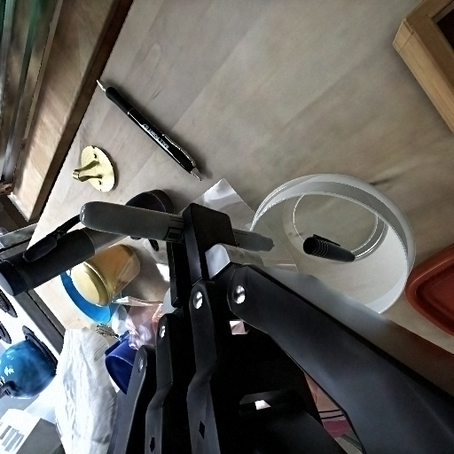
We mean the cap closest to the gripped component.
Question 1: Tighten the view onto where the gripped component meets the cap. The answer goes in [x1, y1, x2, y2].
[210, 200, 340, 330]
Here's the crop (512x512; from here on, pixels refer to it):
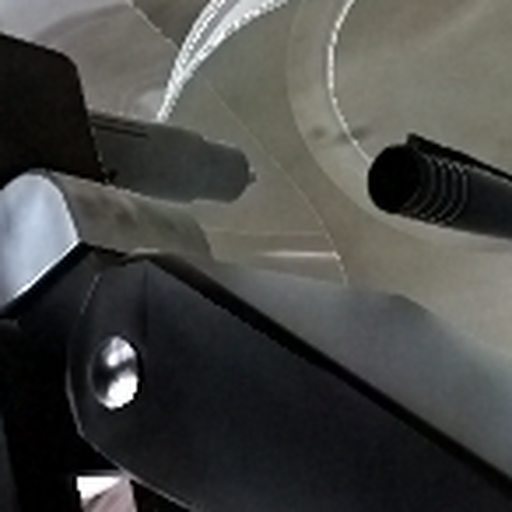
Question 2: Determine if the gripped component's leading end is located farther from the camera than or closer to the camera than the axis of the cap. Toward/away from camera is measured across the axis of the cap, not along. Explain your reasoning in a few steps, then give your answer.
Leading end at x=254, y=178, cap at x=394, y=178
Gap along the axis ≈ 34.2 mm
Pushed straight in, it lands at x=396, y=215
Its miss has a component of 12.2 px closer to the camera
Scale that way ≈ 4.73 px/mm
Offset = 12.2 / 4.73 = 2.6 mm
So: Closer
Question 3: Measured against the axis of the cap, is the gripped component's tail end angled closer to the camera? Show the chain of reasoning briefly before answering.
If it were straight, the gripped component would be seen about 47° from end-on
It's seen about 37° from end-on
Its tail end leans 47 - 37 = 10° closer to the camera, so its leading end points farther from the camera
So: Yes
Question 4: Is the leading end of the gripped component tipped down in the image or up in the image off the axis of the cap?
Up
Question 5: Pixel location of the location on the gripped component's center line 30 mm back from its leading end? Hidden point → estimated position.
x=117, y=155
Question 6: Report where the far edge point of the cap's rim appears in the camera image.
x=370, y=172
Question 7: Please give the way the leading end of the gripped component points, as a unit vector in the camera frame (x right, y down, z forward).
[0.74, 0.15, 0.65]
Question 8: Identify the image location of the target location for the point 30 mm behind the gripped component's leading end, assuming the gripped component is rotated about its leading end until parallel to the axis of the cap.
x=97, y=137
